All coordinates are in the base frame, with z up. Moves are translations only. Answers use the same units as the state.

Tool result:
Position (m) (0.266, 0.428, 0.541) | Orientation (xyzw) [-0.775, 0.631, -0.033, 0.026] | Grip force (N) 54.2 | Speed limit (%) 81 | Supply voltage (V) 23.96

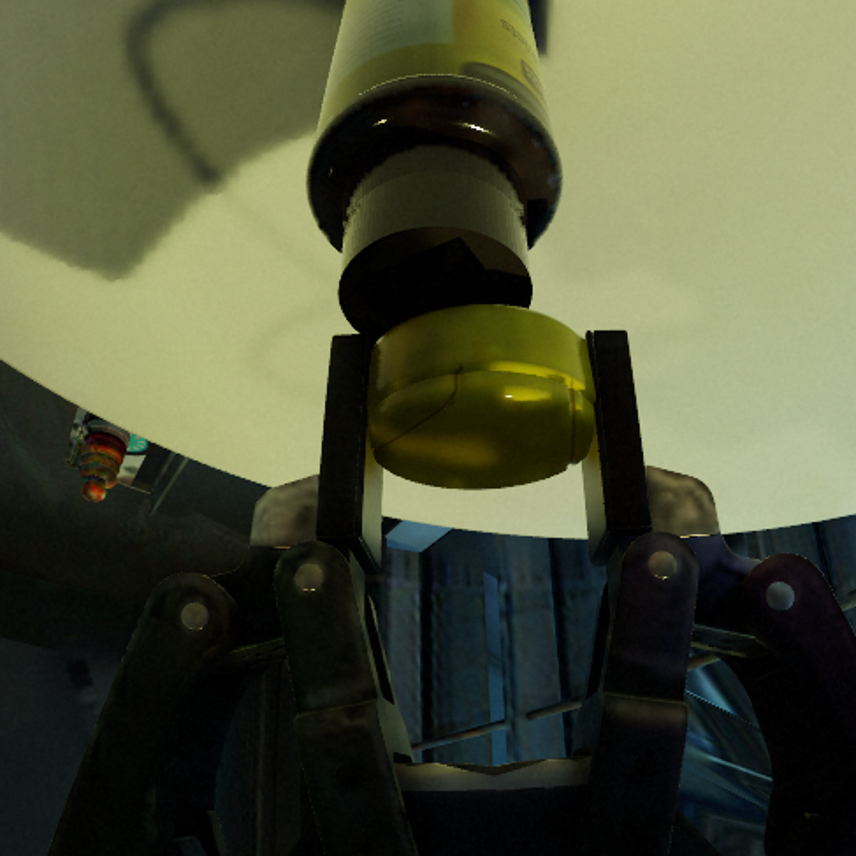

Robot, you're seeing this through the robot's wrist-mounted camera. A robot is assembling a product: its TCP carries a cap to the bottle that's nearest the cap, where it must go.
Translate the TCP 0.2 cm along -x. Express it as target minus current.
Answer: (-0.002, 0.000, 0.000)

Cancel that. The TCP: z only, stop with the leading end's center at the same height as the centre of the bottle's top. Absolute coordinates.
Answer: (0.266, 0.428, 0.536)
